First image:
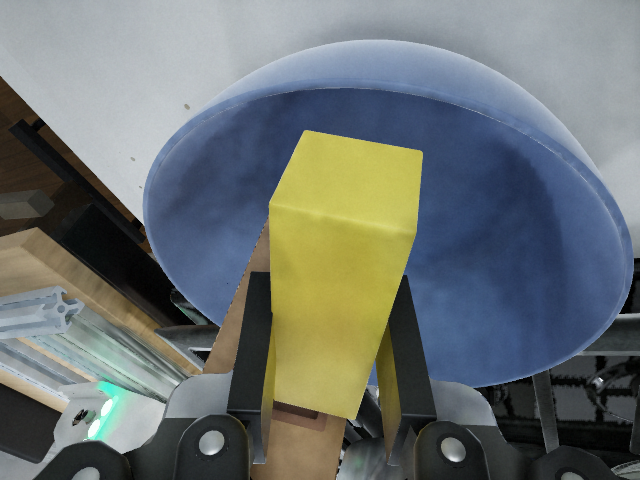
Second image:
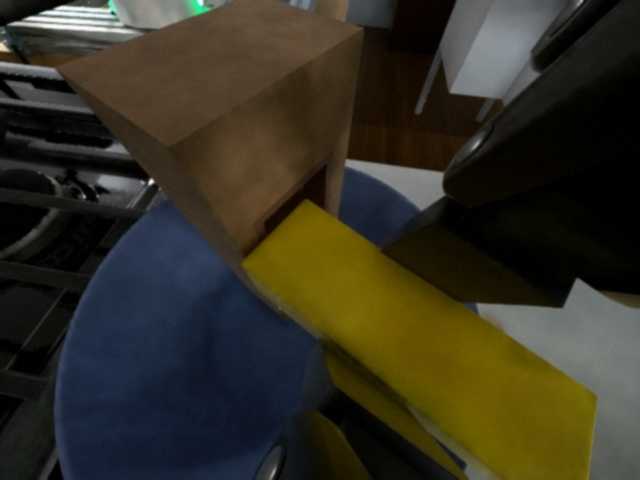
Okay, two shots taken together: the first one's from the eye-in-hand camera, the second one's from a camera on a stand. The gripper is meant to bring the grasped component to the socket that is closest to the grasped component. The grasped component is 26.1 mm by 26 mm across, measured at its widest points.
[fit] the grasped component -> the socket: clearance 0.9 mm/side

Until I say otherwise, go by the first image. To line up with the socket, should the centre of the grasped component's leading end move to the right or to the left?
left
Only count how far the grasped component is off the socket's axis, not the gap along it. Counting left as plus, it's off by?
-12.3 mm
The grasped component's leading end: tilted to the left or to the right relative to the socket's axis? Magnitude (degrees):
0°
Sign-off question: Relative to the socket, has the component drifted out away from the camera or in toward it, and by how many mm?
In toward the camera, 1.5 mm
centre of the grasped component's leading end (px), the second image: (279, 247)
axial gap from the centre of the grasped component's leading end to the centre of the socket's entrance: 1.5 mm
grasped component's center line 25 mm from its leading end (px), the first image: (328, 331)
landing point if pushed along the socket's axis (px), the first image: (322, 374)
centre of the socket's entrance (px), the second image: (300, 218)
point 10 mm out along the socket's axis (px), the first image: (285, 354)
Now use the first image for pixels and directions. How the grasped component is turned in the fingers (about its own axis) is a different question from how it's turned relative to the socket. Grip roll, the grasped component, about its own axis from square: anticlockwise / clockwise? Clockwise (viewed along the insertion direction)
clockwise
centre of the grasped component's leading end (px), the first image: (322, 372)
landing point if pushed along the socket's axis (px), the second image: (275, 244)
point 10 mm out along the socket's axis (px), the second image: (324, 234)
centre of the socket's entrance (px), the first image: (285, 367)
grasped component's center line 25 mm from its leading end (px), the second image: (343, 296)
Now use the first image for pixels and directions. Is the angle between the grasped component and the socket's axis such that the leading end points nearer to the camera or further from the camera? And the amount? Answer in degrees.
5° nearer
